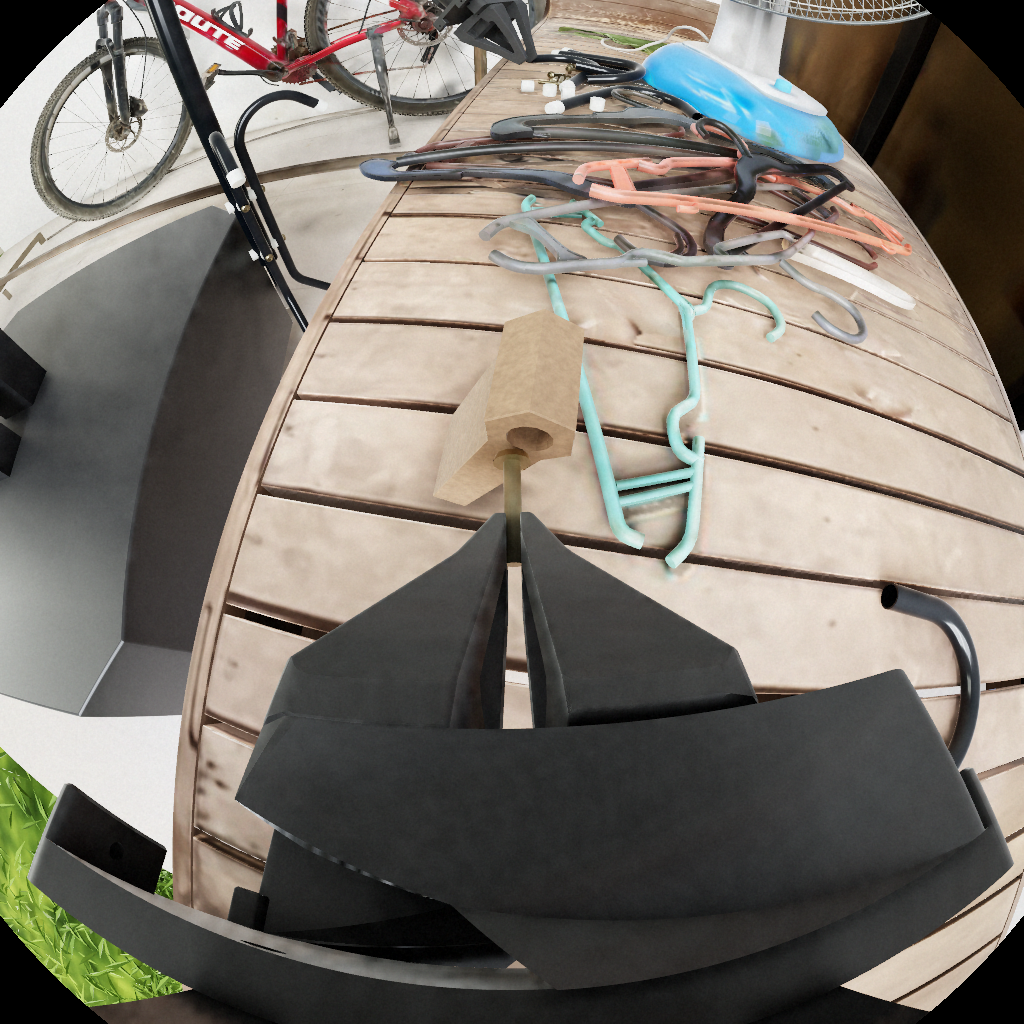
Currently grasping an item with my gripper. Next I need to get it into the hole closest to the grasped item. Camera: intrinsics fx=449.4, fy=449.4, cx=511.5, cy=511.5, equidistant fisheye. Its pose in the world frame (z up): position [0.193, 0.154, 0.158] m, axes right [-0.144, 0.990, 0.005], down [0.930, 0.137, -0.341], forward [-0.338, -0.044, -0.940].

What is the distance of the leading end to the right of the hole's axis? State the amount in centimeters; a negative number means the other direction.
-0.41
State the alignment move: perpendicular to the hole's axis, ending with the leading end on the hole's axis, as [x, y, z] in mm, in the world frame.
[0.0, 4.5, 7.9]
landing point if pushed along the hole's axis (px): (512, 451)
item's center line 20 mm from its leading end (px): (513, 522)
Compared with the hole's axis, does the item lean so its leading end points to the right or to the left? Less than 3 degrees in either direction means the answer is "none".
left
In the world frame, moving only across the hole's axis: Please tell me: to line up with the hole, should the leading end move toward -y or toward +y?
+y
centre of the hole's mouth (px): (529, 439)
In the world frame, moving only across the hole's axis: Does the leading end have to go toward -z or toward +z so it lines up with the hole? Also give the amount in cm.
0.79 cm +z
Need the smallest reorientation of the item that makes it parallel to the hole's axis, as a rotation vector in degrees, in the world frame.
[0, 1, -9]
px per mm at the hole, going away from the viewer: 1.9
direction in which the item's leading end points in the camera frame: [-0.02, -0.93, 0.36]
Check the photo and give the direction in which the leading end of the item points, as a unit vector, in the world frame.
[-0.99, -0.16, -0.02]
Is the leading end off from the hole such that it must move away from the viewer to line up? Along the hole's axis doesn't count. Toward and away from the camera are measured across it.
no
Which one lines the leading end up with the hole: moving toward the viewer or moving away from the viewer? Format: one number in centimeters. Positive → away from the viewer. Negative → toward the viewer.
-0.81
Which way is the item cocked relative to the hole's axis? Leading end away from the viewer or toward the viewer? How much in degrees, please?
1.4 degrees away
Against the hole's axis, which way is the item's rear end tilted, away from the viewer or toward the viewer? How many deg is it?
1.4 degrees toward
